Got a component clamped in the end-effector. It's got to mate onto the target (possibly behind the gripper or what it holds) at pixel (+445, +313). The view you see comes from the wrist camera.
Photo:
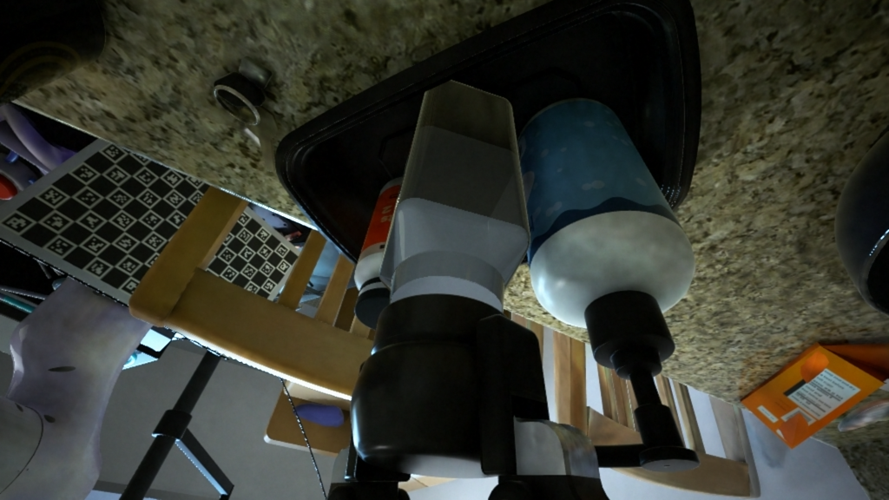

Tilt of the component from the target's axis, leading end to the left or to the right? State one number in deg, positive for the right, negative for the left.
0.0
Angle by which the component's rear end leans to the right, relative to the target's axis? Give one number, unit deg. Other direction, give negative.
0.0
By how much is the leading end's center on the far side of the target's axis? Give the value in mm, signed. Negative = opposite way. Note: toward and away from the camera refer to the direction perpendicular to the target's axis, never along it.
-0.1
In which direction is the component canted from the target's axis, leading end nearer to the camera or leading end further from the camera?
Nearer
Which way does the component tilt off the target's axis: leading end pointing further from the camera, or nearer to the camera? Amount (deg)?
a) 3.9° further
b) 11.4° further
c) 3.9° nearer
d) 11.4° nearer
c
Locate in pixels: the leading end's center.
(445, 328)
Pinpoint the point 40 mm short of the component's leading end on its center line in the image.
(433, 457)
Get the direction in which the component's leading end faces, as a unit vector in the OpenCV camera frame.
[0.08, -0.77, 0.63]
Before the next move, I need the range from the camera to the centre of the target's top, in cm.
13.1 cm
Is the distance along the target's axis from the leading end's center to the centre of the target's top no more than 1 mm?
No
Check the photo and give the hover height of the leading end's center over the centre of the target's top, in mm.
6.4 mm
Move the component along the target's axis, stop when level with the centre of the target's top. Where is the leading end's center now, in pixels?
(446, 313)
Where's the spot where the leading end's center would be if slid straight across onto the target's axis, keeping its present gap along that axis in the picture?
(443, 328)
